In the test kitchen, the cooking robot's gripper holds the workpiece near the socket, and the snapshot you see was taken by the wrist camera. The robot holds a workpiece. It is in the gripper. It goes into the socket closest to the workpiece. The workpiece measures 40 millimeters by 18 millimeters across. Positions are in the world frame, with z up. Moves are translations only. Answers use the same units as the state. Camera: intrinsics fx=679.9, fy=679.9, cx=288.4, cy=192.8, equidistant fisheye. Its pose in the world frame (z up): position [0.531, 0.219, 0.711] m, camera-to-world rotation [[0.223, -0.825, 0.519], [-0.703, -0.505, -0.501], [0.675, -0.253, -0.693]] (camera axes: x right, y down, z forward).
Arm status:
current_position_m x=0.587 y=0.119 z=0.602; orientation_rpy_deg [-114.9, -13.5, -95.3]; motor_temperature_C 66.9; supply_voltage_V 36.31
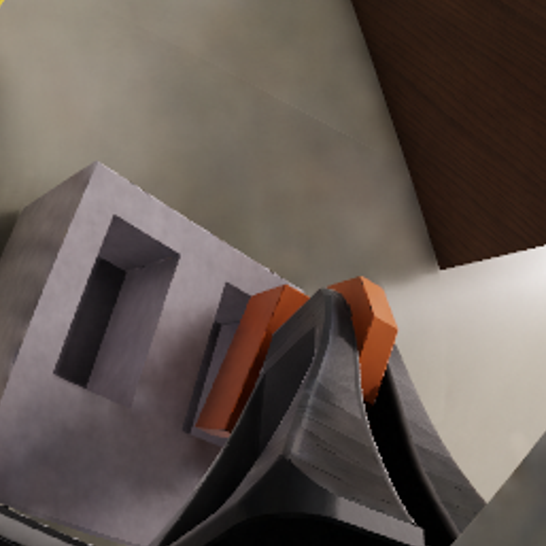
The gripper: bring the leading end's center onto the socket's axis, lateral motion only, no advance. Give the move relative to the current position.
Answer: x=0.001 y=0.002 z=0.000
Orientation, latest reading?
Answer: [-114.9, -13.5, -95.3]
